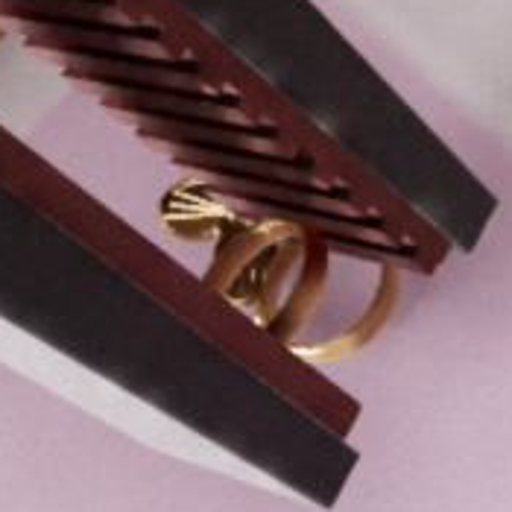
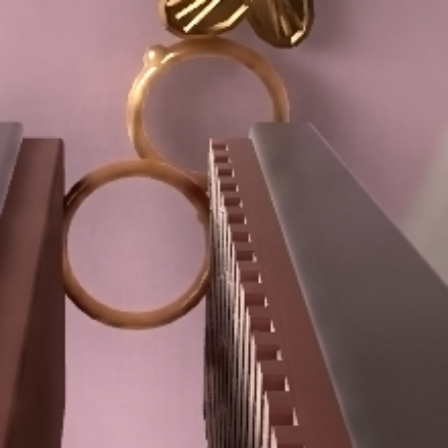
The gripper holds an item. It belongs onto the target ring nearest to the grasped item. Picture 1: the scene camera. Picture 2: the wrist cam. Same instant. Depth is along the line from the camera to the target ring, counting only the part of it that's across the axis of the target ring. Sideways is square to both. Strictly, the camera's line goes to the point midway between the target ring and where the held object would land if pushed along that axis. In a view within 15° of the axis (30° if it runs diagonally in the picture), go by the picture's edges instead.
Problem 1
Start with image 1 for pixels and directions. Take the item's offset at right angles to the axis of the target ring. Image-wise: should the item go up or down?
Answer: Up
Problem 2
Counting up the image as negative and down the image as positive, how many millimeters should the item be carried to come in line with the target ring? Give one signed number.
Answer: -2.8 mm
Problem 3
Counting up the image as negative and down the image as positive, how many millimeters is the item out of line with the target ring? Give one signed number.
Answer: +2.8 mm
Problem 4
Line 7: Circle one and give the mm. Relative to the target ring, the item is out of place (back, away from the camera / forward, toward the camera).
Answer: Forward, toward the camera, 6.0 mm
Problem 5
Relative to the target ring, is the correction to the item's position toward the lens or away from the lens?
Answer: Away from the lens
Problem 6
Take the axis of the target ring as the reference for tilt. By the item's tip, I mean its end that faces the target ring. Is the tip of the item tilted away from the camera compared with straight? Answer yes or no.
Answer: no
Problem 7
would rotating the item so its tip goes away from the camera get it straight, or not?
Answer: yes
